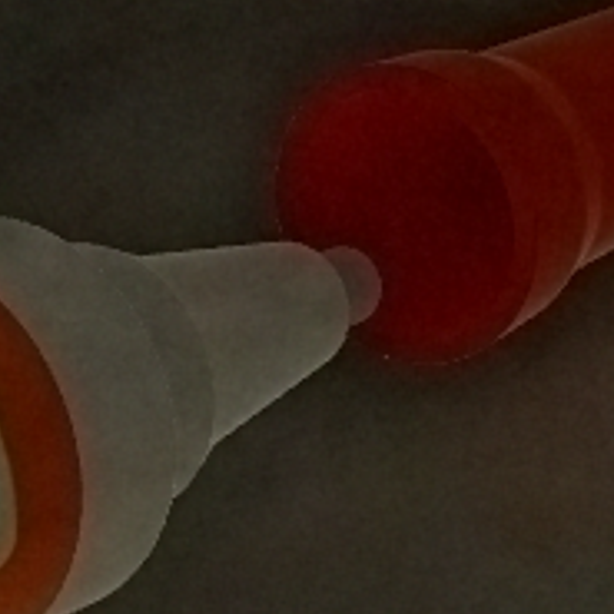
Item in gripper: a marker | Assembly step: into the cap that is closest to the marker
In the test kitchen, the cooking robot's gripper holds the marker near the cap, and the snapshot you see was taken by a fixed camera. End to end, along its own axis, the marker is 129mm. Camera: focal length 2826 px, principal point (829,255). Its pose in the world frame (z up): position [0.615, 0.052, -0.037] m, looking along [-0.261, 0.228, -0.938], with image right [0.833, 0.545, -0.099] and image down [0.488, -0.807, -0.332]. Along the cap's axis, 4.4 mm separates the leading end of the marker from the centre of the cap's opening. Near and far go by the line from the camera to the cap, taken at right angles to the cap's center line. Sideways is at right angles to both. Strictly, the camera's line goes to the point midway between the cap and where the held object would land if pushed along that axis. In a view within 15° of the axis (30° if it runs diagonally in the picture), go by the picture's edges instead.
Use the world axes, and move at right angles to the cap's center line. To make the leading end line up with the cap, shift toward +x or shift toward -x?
-x
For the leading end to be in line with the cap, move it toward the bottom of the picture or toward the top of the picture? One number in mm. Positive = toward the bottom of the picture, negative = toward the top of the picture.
-1.9
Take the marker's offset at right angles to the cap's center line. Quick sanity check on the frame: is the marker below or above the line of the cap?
Below
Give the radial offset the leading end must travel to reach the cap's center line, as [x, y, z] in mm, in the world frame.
[-1.0, 1.3, 1.1]
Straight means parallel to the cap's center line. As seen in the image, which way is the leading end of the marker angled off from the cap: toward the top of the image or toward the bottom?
bottom
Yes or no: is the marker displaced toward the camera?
No
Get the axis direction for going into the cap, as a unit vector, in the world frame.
[0.00, 0.65, -0.76]
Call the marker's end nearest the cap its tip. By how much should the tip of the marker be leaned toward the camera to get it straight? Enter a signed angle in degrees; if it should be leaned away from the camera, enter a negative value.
2°
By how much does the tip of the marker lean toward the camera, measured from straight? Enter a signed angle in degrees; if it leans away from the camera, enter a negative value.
-2°
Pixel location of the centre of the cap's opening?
(403,216)
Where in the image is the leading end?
(357,280)
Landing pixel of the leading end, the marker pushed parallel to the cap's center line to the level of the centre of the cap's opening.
(409,255)
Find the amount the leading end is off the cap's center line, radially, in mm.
2.0
